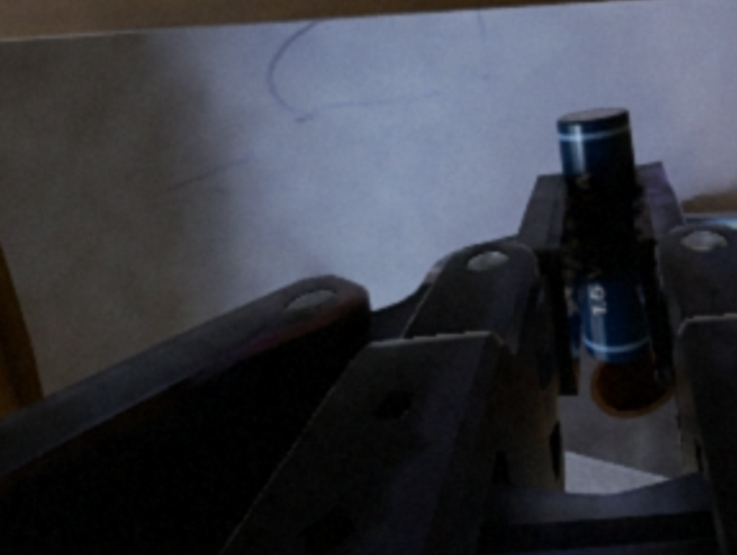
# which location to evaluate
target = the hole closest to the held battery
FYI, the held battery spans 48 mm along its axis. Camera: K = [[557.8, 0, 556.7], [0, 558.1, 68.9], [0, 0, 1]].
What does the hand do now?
Tilt the held battery's rear end 13.8 deg left and 4.8 deg towards the camera, pivoting on its leading end. Shift the held battery 2 mm away from the camera. Then slide it straight in.
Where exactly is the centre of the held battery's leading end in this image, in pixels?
(619, 346)
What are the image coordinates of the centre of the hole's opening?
(635, 375)
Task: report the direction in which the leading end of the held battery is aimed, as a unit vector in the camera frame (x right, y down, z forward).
[0.13, 0.99, 0.08]
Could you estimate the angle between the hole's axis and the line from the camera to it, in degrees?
49.9 deg
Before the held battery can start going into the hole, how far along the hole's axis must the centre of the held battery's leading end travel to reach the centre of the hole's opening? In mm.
9 mm
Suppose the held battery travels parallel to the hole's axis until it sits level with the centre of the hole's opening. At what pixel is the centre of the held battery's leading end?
(634, 384)
